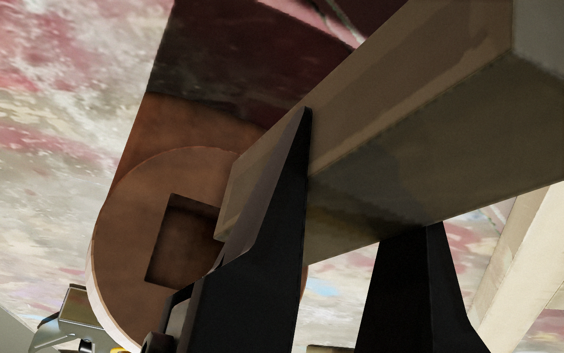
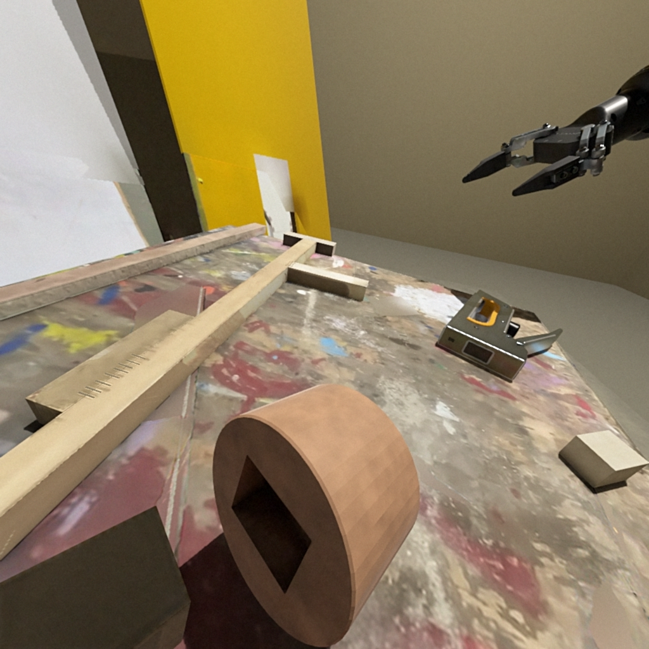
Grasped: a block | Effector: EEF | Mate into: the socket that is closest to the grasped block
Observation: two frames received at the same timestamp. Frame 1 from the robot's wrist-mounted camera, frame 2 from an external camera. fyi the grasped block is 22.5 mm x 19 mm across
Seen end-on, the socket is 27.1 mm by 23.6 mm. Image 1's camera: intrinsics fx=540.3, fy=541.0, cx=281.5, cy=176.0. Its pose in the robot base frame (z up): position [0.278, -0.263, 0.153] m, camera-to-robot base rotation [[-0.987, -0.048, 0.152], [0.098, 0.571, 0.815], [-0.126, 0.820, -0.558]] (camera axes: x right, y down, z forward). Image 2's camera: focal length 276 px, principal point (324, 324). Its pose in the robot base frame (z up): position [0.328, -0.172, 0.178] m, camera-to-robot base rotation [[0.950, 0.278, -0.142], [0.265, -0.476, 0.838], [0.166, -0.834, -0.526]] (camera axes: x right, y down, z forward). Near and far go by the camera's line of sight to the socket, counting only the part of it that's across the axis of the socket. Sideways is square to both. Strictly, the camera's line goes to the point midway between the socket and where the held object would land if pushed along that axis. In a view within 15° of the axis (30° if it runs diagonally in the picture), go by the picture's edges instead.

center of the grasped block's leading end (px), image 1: (267, 215)
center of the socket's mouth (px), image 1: (208, 250)
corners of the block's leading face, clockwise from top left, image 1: (232, 162), (315, 194), (301, 268), (212, 238)
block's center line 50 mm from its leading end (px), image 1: (395, 139)
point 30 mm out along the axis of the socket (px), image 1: (243, 227)
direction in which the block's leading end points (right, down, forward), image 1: [-0.42, 0.29, 0.86]
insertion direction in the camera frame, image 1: [-0.37, 0.28, 0.89]
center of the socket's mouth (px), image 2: (265, 521)
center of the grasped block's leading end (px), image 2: (168, 570)
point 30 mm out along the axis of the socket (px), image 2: (135, 622)
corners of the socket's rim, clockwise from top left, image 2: (247, 454), (312, 541), (285, 594), (231, 507)
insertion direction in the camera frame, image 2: [0.65, -0.09, 0.76]
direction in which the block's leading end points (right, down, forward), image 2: [0.69, -0.09, 0.72]
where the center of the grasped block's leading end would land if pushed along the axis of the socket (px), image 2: (245, 515)
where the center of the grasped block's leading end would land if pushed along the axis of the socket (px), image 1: (240, 232)
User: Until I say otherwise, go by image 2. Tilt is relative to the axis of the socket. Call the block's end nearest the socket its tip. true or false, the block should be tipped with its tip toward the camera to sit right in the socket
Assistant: false
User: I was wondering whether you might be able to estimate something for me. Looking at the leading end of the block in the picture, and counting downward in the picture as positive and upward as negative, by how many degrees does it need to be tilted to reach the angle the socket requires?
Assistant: -2°
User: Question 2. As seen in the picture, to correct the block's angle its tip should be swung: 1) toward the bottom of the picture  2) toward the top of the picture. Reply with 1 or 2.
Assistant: 2
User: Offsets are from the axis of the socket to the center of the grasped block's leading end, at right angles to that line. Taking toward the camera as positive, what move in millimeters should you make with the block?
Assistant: 9.2 mm
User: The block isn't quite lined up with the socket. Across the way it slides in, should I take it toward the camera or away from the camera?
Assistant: toward
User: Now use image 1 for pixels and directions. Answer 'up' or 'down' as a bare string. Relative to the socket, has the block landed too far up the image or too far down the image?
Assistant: up
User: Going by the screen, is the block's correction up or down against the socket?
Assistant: The correction is down on the screen.
